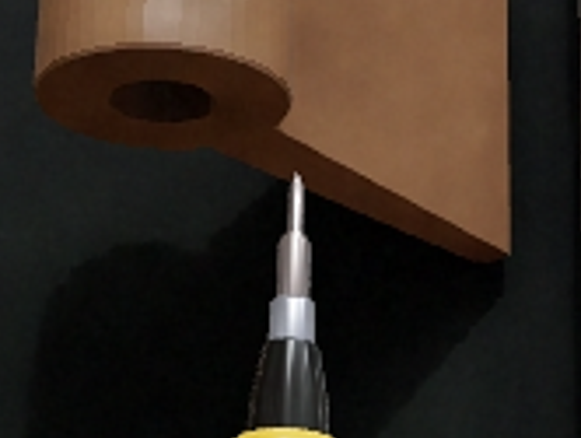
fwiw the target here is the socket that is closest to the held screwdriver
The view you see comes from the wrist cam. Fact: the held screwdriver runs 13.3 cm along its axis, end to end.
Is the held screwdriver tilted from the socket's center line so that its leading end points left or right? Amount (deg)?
Right, 0.4 deg
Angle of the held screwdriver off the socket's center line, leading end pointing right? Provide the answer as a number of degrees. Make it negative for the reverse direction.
0.4
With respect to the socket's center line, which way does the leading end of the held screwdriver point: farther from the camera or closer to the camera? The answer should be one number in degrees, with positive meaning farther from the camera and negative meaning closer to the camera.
-1.0
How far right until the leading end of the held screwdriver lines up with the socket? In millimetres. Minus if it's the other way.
-17.2
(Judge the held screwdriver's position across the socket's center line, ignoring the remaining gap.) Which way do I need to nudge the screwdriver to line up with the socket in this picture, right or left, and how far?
Left, 17.2 mm
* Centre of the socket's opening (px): [162, 101]
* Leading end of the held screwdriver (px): [297, 173]
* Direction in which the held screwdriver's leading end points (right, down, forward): [0.06, -0.95, 0.31]
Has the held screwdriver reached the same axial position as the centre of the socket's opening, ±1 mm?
No
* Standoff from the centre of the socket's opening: 10.1 mm
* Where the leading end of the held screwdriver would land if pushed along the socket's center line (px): [299, 99]
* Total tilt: 1.0 deg
